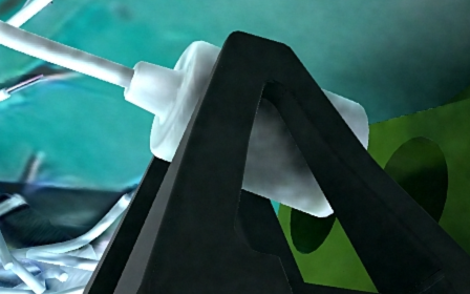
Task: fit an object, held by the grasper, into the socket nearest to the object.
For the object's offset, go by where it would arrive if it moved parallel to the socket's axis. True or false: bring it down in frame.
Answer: True
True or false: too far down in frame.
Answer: False
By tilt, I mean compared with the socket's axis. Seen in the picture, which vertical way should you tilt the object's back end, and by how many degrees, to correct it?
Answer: Down, 2°
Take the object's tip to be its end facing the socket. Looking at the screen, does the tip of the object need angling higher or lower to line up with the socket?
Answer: Higher
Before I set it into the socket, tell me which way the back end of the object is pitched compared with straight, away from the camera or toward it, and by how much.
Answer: Away from the camera by 4°
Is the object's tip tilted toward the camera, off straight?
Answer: Yes.
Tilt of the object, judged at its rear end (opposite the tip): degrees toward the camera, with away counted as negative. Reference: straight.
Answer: -4°
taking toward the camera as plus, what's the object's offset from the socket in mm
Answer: -3.2 mm
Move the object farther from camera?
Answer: No
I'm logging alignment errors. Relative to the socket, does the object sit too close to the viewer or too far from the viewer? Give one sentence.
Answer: It sits too far from the viewer.
